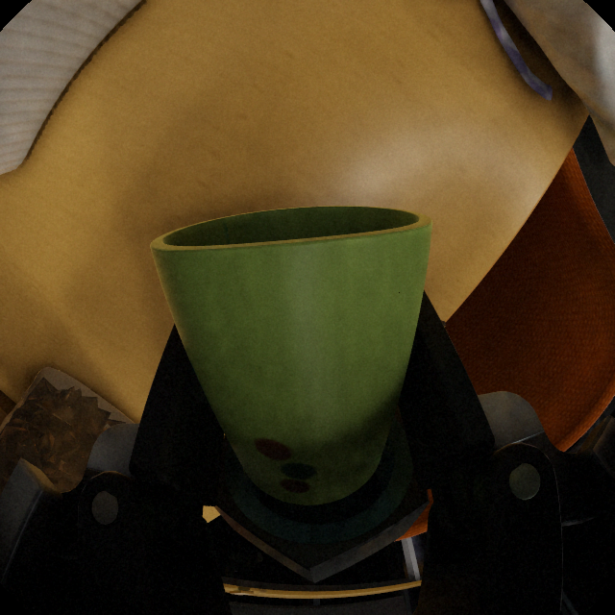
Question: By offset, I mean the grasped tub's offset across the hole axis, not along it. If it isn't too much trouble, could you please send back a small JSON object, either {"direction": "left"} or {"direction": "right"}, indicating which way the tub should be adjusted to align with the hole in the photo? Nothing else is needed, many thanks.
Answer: {"direction": "right"}
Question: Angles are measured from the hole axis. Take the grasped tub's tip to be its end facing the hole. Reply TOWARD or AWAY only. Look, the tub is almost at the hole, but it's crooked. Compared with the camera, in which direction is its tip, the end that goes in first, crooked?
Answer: TOWARD
